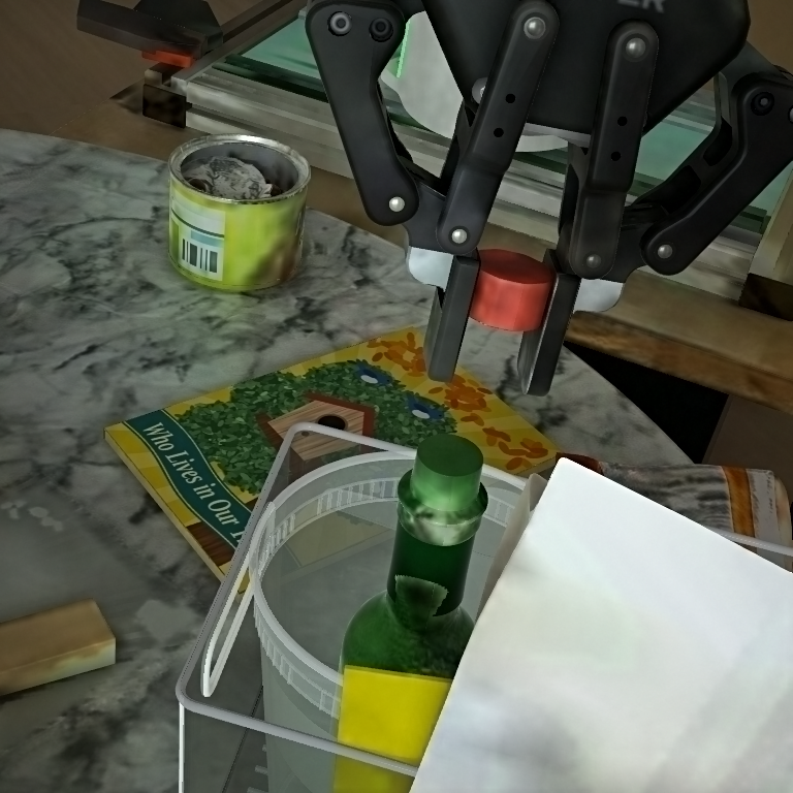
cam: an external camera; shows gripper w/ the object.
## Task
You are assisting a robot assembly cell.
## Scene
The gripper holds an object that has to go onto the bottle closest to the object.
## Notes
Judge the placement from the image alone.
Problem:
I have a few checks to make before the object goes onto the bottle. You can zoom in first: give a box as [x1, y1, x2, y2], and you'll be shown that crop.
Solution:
[320, 190, 700, 570]
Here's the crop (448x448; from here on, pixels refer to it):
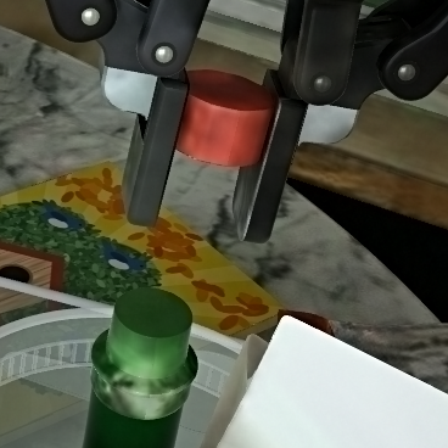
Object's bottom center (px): (212, 144)
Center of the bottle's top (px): (153, 312)
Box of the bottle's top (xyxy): [114, 287, 192, 338]
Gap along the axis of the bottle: 52 mm
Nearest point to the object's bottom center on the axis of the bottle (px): (184, 142)

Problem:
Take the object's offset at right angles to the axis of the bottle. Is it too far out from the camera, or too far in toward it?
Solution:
Too far out from the camera, 1 mm.

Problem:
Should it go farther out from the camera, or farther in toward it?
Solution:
Farther in toward the camera, 1 mm.

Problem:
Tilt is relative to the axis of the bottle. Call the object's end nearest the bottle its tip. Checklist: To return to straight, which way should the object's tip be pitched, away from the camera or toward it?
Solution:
The tip should be pitched 9.4° away from the camera.

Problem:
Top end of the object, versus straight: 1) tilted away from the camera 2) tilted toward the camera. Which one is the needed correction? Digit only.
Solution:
2

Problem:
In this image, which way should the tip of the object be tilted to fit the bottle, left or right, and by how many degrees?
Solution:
Right, 3.5 degrees

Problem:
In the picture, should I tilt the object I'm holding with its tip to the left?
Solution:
No
